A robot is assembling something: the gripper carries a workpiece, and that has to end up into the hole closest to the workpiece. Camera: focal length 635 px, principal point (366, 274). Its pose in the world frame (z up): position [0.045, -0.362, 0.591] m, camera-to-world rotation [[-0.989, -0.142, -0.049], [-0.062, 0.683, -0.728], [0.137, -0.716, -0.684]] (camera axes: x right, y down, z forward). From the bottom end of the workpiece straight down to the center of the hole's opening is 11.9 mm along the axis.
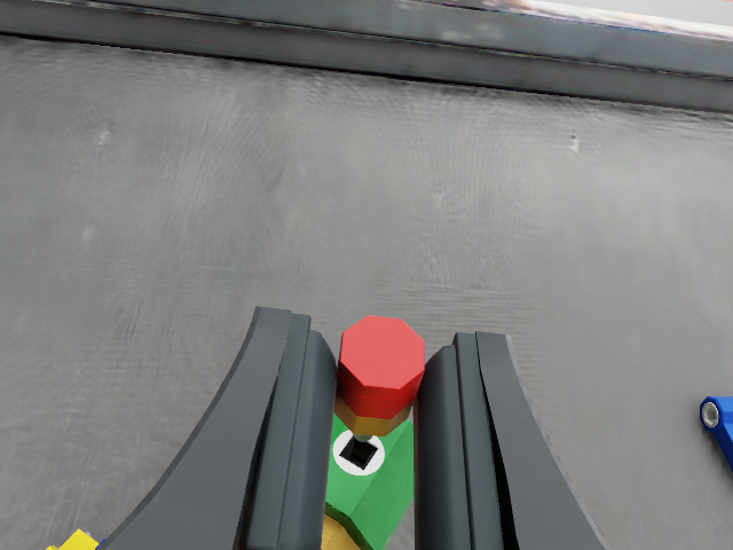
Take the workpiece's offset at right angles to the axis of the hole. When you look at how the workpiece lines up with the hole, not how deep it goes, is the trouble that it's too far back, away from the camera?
No
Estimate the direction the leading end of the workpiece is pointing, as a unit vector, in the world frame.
[-0.02, -0.12, -0.99]
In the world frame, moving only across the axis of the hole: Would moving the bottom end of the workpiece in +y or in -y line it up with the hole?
-y
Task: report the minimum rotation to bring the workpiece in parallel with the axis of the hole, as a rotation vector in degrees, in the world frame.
[7, -1, 0]
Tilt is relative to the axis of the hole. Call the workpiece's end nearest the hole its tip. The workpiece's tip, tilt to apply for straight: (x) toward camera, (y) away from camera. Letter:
x
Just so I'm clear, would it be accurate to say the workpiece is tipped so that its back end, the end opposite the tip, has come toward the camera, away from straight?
Yes
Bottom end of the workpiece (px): (362, 435)
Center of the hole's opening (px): (358, 451)
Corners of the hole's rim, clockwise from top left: (354, 435), (376, 448), (363, 468), (340, 454)
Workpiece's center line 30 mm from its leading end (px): (378, 369)
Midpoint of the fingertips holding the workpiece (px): (376, 356)
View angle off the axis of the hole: 32°
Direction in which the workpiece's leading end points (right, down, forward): [-0.11, 0.63, 0.77]
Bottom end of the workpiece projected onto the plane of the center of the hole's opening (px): (355, 461)
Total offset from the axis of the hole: 2.9 mm
